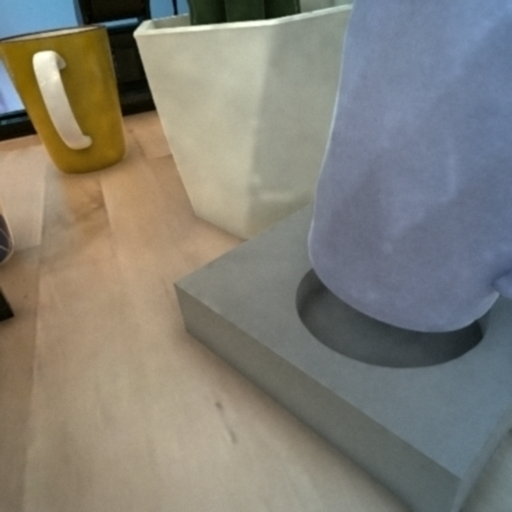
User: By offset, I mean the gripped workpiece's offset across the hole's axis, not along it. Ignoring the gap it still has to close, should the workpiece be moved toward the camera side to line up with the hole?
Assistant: Yes
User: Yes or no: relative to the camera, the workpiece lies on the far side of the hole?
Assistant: Yes
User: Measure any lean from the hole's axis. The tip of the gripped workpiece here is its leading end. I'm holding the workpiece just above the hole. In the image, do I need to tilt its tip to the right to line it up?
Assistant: Yes
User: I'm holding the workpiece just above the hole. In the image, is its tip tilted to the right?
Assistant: No
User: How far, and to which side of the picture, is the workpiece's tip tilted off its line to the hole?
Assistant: 16° to the left
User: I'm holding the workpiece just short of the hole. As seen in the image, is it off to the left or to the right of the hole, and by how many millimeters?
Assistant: To the right, 1.3 mm
